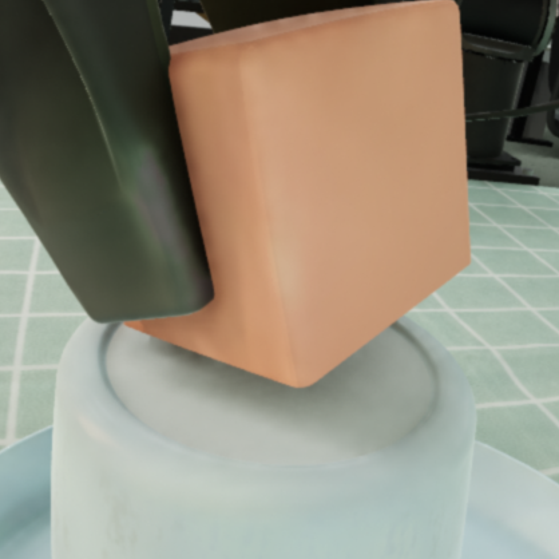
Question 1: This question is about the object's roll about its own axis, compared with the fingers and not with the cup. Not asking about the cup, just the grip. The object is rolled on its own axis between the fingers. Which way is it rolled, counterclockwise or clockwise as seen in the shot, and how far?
Clockwise, 5.0°
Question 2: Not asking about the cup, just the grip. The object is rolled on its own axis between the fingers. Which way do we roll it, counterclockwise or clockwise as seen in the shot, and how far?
Counterclockwise, 5.0°
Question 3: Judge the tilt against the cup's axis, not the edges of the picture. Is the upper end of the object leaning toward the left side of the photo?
Yes
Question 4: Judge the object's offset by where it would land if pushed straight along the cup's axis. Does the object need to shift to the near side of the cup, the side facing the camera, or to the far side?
near
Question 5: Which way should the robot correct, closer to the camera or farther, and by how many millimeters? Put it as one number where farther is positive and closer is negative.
-3 mm
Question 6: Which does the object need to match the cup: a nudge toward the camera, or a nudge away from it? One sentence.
It needs a nudge toward the camera.
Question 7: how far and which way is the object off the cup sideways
2 mm right
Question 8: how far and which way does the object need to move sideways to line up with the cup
2 mm left
